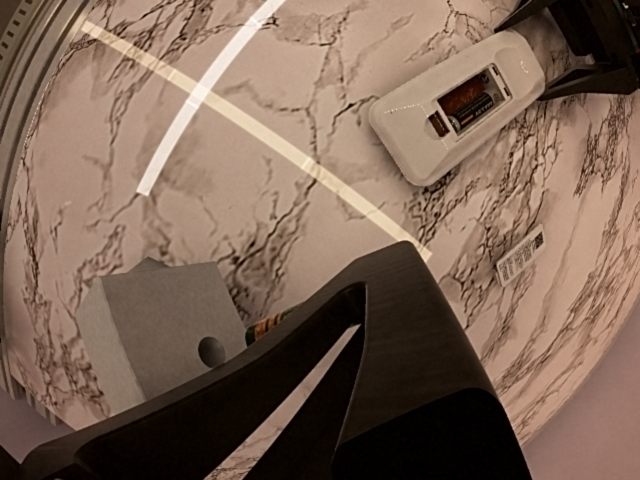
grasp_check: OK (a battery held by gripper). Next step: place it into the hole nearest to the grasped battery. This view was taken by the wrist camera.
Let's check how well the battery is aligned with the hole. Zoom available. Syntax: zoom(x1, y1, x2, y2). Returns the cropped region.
zoom(150, 280, 290, 420)
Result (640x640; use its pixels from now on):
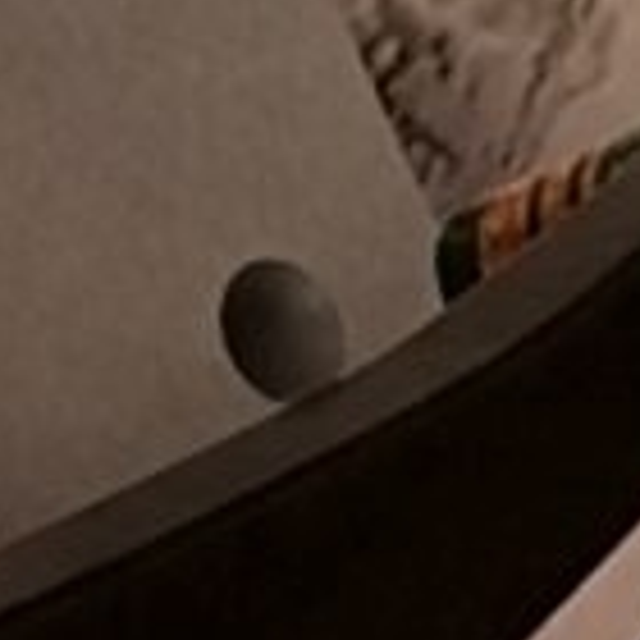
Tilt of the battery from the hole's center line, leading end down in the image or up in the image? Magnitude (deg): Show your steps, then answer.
Leading end at [484, 286]
10 mm back along its center line: [599, 241]
If it were straight, that would be at [601, 238]
The difference has a component of 2.4 px down in the image
At about 17.17 px/mm, that's 2.4 / 17.17 = 0.1 mm
Its back end leans asin(0.1 / 10) = 1° that way, so its leading end points up in the image
Answer: Up, 1°
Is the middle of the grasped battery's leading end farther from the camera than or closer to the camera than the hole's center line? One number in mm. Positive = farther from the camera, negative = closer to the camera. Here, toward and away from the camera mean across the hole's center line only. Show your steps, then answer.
Leading end at [484, 286], hole at [284, 331]
Gap along the axis ≈ 26.2 mm
Pushed straight in, it lands at [255, 373]
Its miss has a component of 43.3 px closer to the camera
Scale that way ≈ 10.03 px/mm
Offset = 43.3 / 10.03 = 4.3 mm
Answer: -4.3
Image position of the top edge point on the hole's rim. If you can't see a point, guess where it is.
[255, 260]
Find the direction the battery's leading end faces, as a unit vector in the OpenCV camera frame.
[-0.79, 0.46, 0.40]
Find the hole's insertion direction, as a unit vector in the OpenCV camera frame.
[-0.80, 0.48, 0.37]
